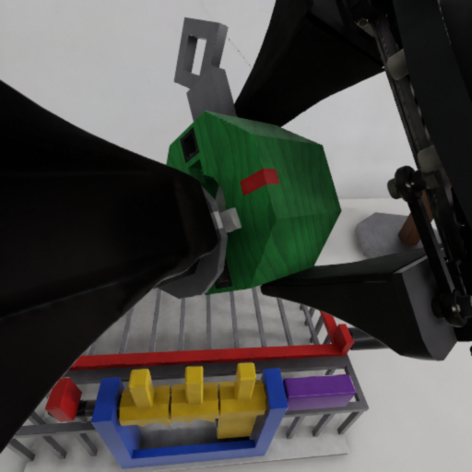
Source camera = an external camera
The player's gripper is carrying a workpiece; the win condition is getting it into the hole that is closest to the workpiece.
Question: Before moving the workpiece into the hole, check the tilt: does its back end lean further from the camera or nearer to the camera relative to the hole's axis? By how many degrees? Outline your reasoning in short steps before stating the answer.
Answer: If it were straight, the workpiece would be seen about 54° from end-on
It's seen about 42° from end-on
Its back end leans 54 - 42 = 12° nearer to the camera, so its leading end points further from the camera
Answer: nearer, 12 degrees
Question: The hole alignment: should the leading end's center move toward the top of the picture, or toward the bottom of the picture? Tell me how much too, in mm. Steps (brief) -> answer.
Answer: Leading end at (203, 231), hole at (205, 208)
Gap along the axis ≈ 4.8 mm
Pushed straight in, it lands at (214, 229)
Its miss has a component of 22.5 px toward the bottom of the picture
Scale that way ≈ 2.61 px/mm
Offset = 22.5 / 2.61 = 8.6 mm
Answer: up, 8.6 mm
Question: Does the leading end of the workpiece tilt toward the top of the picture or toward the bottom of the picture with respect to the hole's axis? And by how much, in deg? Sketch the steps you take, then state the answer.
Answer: Leading end at (203, 231)
10 mm back along its center line: (184, 235)
If it were straight, that would be at (180, 234)
The difference has a component of 1.0 px toward the bottom of the picture
At about 2.91 px/mm, that's 1.0 / 2.91 = 0.3 mm
Its back end leans asin(0.3 / 10) = 2° that way, so its leading end points toward the top of the picture
Answer: up, 2 degrees
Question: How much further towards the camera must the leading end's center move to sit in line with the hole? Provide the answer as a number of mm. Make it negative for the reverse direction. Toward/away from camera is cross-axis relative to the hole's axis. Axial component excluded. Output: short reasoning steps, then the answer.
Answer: Leading end at (203, 231), hole at (205, 208)
Gap along the axis ≈ 4.8 mm
Pushed straight in, it lands at (214, 229)
Its miss has a component of 6.5 px nearer to the camera
Scale that way ≈ 1.59 px/mm
Offset = 6.5 / 1.59 = 4.1 mm
Answer: -4.1
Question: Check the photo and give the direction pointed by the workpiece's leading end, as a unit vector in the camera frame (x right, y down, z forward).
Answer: [0.57, -0.15, 0.81]
